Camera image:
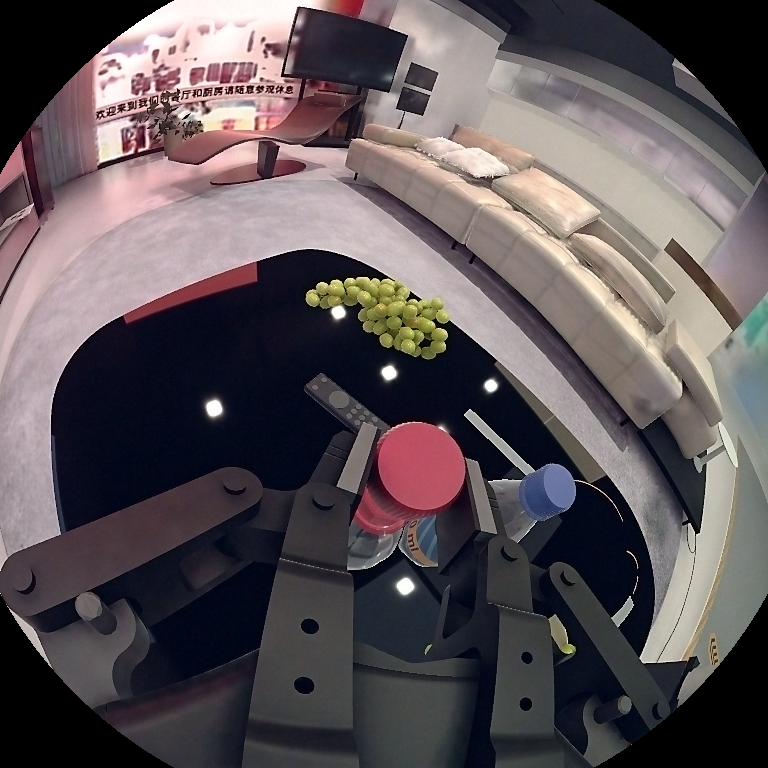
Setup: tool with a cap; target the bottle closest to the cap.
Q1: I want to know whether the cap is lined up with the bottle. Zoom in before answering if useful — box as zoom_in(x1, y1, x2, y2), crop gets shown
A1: zoom_in(320, 410, 470, 560)
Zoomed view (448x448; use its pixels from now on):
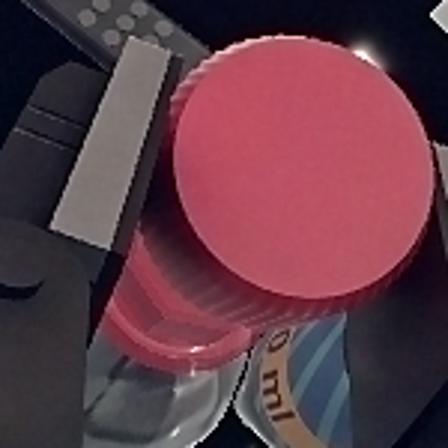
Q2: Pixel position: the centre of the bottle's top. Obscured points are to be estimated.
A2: (210, 247)
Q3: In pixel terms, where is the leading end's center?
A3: (265, 199)
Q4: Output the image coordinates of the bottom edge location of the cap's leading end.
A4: (266, 330)
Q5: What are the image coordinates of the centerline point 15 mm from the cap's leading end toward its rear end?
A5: (305, 165)
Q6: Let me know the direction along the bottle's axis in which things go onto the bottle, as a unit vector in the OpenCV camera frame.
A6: [-0.25, 0.57, 0.78]
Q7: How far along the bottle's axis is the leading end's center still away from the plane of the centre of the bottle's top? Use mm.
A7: 26 mm
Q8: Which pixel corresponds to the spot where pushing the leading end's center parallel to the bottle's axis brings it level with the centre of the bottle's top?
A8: (205, 256)
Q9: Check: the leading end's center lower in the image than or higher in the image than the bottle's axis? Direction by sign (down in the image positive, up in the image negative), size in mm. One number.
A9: 1
